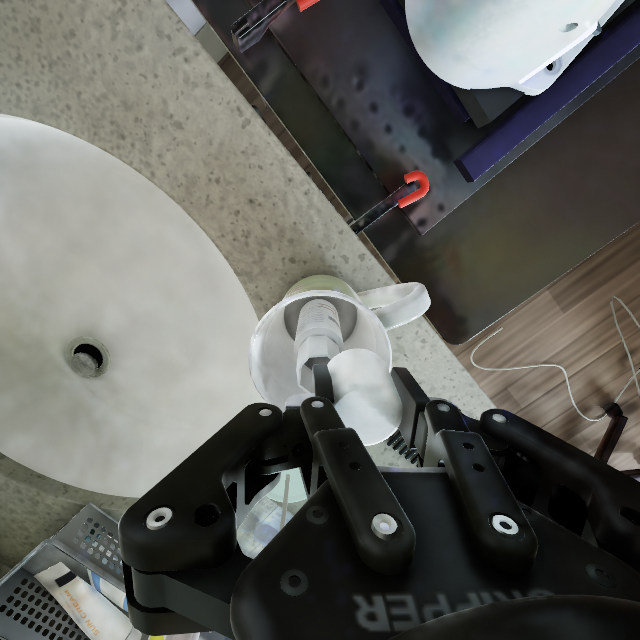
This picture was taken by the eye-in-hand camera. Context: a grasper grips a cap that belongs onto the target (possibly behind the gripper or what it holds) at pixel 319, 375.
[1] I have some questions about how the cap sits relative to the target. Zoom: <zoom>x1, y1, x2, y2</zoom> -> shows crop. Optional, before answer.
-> <zoom>260, 300, 450, 490</zoom>
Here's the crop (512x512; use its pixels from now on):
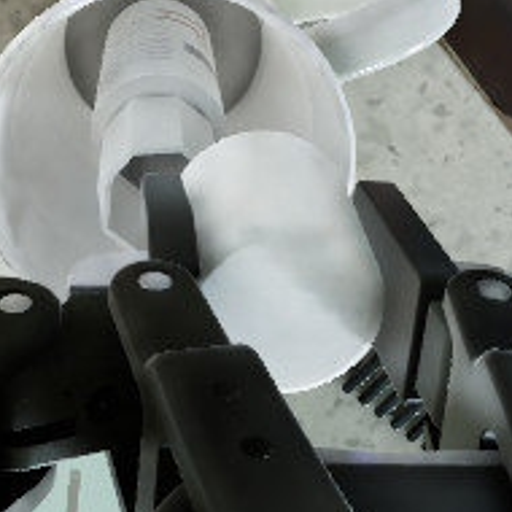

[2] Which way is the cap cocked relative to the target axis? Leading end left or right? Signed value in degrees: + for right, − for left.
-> -1

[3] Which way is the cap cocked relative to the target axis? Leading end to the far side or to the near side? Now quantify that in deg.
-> 3° to the near side

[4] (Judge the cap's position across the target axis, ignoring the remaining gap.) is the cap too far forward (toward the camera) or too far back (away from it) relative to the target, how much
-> too far forward, 8 mm

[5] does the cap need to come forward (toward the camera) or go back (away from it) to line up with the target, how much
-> back, 8 mm

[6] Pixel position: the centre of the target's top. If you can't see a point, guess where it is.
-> (160, 203)

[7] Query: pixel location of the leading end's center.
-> (257, 207)

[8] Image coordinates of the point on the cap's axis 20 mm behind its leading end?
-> (273, 264)

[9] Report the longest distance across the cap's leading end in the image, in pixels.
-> 176

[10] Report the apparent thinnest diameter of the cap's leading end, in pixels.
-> 153

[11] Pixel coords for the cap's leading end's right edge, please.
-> (344, 195)

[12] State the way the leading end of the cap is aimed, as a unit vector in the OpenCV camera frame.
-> [-0.04, -0.34, 0.94]

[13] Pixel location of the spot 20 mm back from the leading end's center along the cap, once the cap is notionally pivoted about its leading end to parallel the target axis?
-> (270, 260)

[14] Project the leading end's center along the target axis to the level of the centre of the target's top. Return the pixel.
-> (245, 159)

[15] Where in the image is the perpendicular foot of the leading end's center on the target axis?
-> (162, 255)
